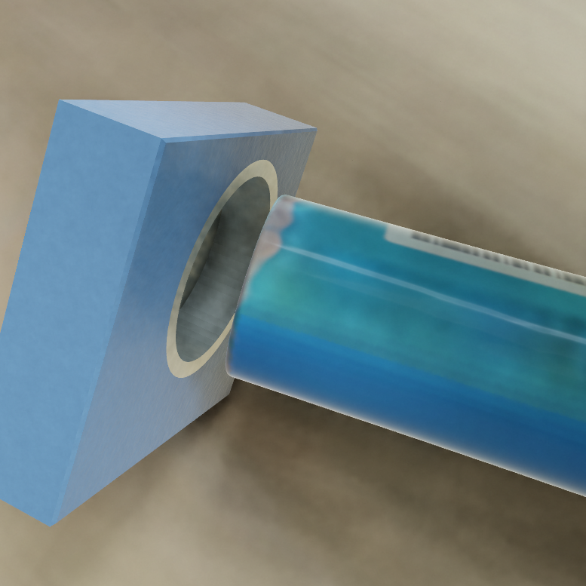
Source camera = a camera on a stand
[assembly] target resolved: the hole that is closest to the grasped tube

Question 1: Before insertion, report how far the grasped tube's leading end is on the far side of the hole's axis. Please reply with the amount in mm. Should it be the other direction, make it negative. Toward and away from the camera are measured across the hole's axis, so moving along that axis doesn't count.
-1.1
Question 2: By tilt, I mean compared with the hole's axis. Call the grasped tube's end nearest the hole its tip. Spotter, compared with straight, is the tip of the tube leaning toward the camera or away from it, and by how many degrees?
Toward the camera, 9°
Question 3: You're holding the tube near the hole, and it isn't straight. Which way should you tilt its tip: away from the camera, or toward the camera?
away
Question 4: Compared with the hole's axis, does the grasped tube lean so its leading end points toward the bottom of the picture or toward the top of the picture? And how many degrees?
6° down
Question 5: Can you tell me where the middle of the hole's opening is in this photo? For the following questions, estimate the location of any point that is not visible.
(225, 270)
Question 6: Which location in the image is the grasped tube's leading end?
(253, 284)
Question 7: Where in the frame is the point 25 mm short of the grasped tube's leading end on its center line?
(361, 317)
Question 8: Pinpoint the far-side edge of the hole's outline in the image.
(250, 280)
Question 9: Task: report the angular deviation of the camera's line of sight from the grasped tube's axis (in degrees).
84
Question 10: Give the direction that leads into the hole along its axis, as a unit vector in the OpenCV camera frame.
[-0.87, -0.37, 0.32]
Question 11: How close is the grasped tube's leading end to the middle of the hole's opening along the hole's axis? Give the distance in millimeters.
7.6 mm
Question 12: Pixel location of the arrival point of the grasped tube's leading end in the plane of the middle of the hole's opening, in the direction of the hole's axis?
(223, 271)
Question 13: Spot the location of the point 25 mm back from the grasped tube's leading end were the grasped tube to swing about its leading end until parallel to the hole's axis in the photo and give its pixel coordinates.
(356, 327)
